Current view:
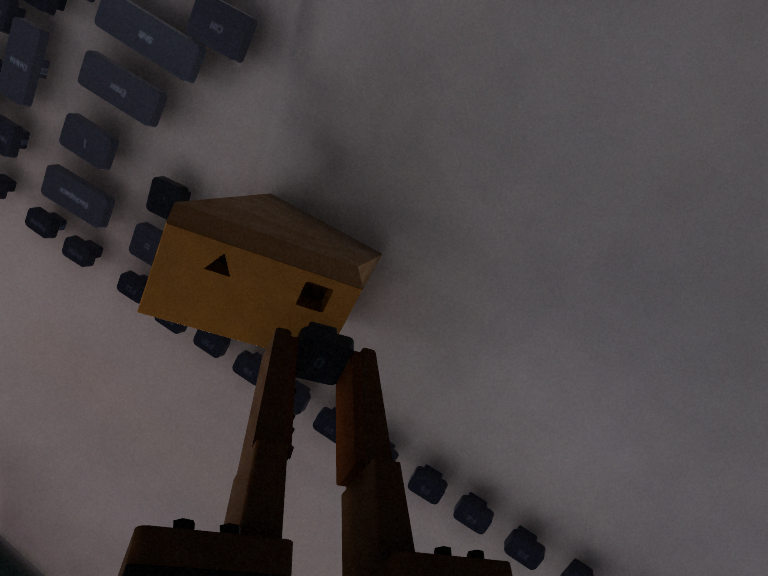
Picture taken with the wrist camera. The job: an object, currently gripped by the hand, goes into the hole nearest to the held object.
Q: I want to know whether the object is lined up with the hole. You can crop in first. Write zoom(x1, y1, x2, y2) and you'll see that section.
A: zoom(270, 260, 390, 380)
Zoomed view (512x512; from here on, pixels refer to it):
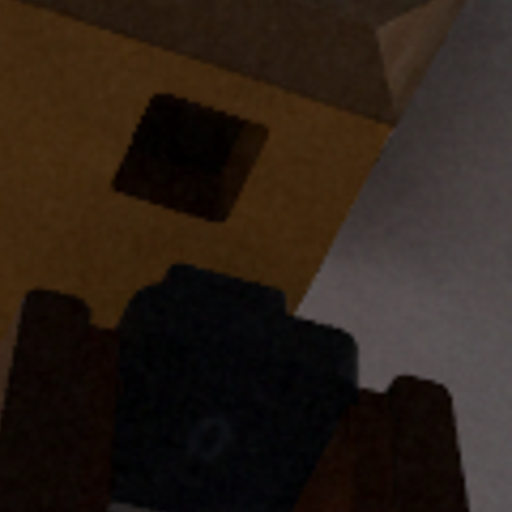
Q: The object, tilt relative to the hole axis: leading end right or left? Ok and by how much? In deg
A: 0 degrees
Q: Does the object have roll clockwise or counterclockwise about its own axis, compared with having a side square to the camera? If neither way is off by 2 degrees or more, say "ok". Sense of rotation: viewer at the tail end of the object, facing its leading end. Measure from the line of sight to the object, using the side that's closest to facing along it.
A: Clockwise
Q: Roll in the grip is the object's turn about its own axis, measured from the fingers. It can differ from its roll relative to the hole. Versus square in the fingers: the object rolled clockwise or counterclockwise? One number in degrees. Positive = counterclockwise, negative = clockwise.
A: -2
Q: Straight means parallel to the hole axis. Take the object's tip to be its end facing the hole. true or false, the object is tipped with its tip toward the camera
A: true
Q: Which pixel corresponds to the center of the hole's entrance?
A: [190, 159]
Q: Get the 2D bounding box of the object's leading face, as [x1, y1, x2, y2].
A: [126, 259, 289, 381]
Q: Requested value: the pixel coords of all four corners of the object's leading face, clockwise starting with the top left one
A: [172, 259], [289, 291], [242, 381], [126, 351]
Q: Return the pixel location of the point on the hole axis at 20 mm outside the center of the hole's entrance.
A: [203, 313]
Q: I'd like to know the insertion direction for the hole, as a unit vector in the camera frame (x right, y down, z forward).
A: [-0.15, -0.52, 0.84]
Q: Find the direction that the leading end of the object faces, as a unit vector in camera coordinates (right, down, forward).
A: [-0.14, -0.58, 0.80]
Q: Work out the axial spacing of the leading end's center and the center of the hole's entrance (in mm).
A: 20.3 mm
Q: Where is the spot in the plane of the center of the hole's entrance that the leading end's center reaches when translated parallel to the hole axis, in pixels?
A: [194, 164]
